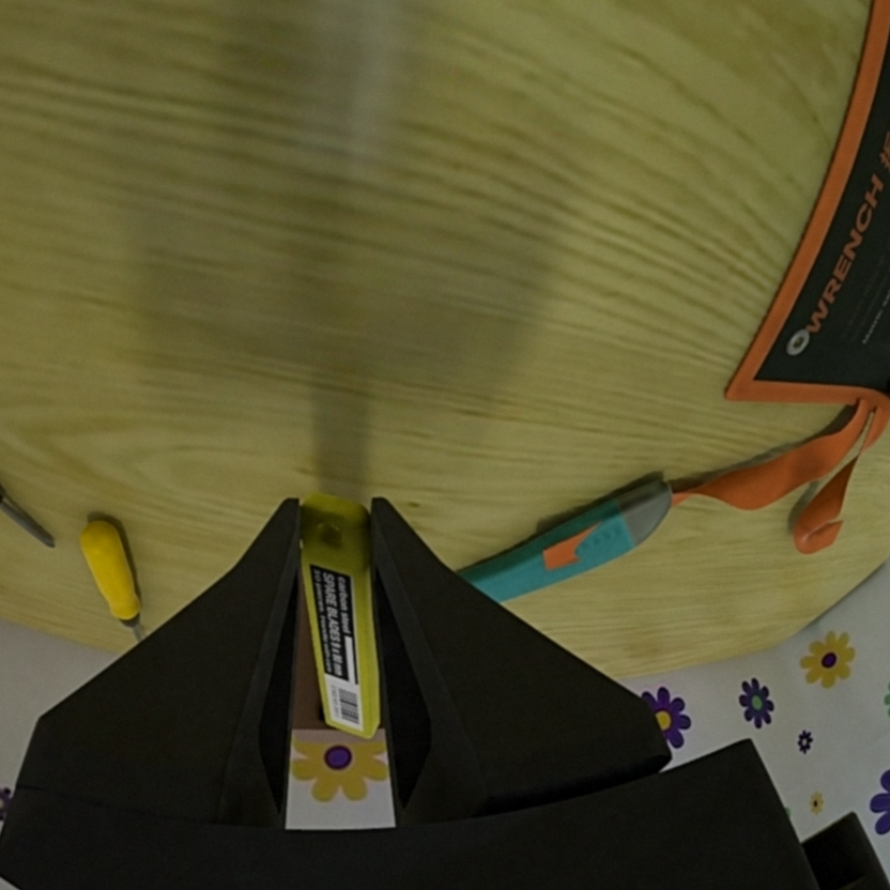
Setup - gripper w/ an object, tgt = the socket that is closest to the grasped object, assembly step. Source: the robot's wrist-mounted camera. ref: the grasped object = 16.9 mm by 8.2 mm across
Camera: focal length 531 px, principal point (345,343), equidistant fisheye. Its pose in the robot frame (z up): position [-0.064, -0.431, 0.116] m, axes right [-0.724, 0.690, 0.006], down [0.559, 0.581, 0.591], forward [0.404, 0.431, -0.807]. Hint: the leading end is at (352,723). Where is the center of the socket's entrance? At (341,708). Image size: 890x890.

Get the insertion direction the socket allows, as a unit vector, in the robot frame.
[0.67, 0.74, 0.00]
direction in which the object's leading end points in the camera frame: [0.05, 0.92, 0.39]
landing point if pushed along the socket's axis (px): (353,726)
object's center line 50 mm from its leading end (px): (345,646)
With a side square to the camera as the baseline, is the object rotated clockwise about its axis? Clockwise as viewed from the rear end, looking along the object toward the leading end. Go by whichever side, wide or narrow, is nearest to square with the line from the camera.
yes
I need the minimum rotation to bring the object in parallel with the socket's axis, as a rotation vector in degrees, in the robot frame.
[-10, 9, -1]
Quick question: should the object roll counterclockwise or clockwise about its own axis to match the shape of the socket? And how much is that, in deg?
counterclockwise, 24.7 degrees
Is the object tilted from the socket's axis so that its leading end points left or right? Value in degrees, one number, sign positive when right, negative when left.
1.0
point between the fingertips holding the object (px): (335,519)
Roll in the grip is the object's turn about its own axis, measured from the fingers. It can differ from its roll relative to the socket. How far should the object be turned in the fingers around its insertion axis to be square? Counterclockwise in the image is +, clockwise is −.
26.7°
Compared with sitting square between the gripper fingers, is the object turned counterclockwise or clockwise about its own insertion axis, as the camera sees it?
Clockwise
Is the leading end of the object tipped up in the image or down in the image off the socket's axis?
down
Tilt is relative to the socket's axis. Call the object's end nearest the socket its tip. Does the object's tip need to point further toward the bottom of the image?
No
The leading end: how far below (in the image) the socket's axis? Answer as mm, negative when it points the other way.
6.7
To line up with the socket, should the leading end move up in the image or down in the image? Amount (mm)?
up, 6.7 mm
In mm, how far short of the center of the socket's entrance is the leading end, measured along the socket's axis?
Unclear when looking along the axis: about 0 to 12 mm. A side view would help.
